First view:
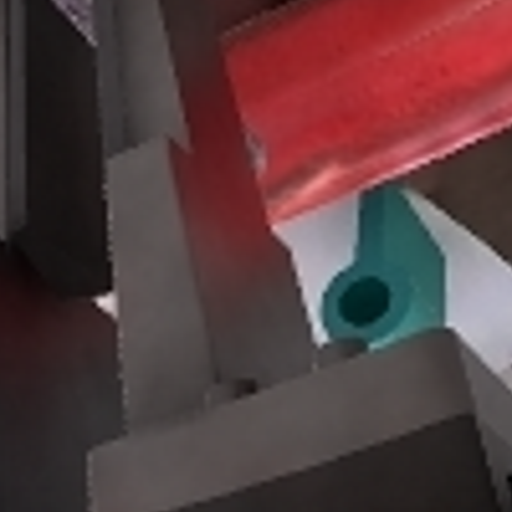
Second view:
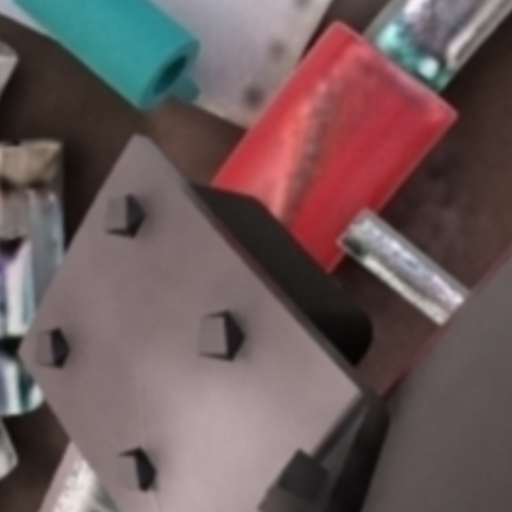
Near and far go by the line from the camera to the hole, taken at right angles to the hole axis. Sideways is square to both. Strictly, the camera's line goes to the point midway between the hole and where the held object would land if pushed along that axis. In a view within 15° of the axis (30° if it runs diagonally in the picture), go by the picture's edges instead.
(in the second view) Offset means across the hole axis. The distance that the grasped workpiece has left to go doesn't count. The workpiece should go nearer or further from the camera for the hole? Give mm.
Further, 2 mm.

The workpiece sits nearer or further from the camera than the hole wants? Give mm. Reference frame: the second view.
Nearer, 2 mm.
